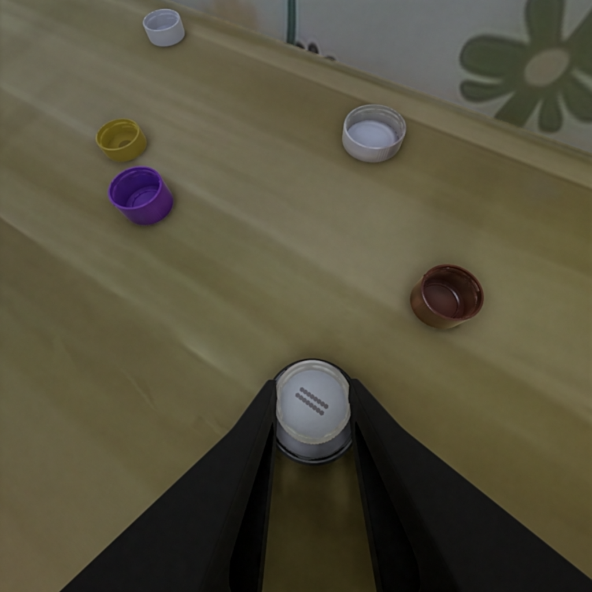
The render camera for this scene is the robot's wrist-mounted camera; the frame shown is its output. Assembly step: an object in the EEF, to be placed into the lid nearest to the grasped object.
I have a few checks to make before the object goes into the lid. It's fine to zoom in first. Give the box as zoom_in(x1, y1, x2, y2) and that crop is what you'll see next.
zoom_in(230, 300, 450, 520)
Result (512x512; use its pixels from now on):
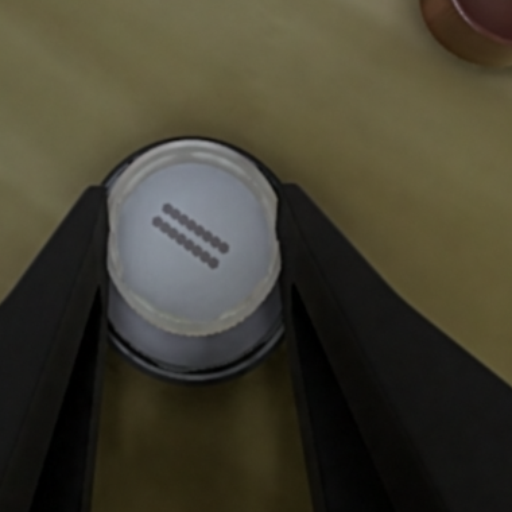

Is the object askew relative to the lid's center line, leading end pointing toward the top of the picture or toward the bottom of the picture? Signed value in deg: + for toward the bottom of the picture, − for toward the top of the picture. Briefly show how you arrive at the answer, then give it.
Leading end at (192, 241)
10 mm back along its center line: (192, 229)
If it were straight, that would be at (193, 242)
The difference has a component of 12.6 px toward the top of the picture
At about 6.45 px/mm, that's 12.6 / 6.45 = 2.0 mm
Its rear end leans asin(2.0 / 10) = 12° that way, so its leading end points toward the bottom of the picture
Final answer: 12

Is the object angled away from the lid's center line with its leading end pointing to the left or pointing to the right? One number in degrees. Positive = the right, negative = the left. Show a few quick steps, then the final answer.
Leading end at (192, 241)
10 mm back along its center line: (192, 229)
If it were straight, that would be at (193, 242)
The difference has a component of 0.8 px to the left
At about 6.05 px/mm, that's 0.8 / 6.05 = 0.1 mm
Its rear end leans asin(0.1 / 10) = 1° that way, so its leading end points to the right
Final answer: 1

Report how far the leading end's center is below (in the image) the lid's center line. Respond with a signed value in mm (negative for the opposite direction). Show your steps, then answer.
Leading end at (192, 241), lid at (192, 253)
Gap along the axis ≈ 5.4 mm
Pushed straight in, it lands at (191, 241)
Its miss has a component of 12.1 px toward the top of the picture
Scale that way ≈ 5.76 px/mm
Offset = 12.1 / 5.76 = 2.1 mm
Final answer: -2.1
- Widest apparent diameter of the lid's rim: 238 px
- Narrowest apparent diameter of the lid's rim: 220 px
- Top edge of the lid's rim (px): (190, 141)
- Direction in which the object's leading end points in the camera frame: [0.04, 0.53, 0.85]
